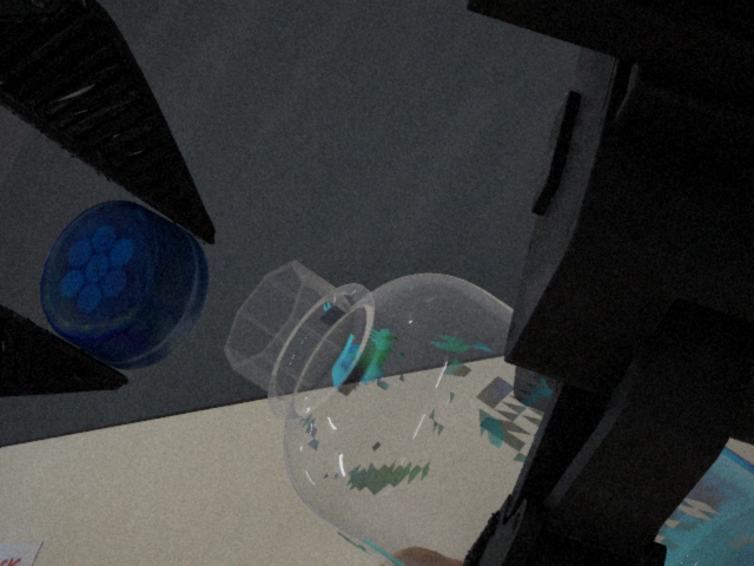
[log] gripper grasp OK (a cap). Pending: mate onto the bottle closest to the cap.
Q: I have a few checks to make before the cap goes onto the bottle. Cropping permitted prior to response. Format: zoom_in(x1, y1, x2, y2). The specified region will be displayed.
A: zoom_in(40, 170, 350, 480)
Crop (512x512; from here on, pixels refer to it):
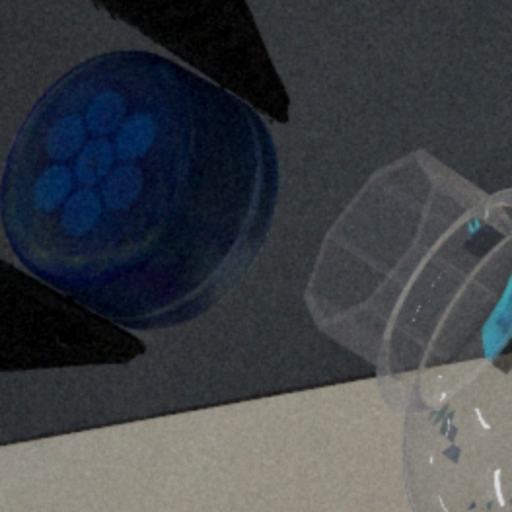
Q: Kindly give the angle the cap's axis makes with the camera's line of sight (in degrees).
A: 44°
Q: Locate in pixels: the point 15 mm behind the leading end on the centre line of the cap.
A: (101, 167)
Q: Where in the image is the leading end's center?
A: (177, 211)
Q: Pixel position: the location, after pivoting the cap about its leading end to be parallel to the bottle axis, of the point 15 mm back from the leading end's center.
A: (79, 147)
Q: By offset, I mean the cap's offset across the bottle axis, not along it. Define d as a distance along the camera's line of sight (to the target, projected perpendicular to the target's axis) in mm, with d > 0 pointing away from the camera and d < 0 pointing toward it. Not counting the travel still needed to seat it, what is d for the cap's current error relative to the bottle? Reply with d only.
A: 8.4
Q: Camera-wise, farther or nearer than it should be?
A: Farther
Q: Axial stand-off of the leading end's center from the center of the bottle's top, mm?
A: 19.8 mm
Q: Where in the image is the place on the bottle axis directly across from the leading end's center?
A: (245, 154)
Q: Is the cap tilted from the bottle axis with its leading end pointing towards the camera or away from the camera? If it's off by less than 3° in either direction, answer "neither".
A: away
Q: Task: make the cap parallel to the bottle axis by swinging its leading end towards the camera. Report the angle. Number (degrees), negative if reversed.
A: 25
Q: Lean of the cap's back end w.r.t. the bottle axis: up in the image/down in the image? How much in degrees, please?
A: down, 2°
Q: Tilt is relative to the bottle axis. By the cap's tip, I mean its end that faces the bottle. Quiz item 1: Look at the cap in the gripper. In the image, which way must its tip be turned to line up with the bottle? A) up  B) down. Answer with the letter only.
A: B
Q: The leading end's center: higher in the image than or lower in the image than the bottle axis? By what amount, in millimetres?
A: lower, 10.2 mm
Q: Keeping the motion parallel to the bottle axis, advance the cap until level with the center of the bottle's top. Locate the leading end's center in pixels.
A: (302, 292)
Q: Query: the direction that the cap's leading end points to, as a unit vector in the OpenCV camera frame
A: [0.52, 0.35, 0.78]
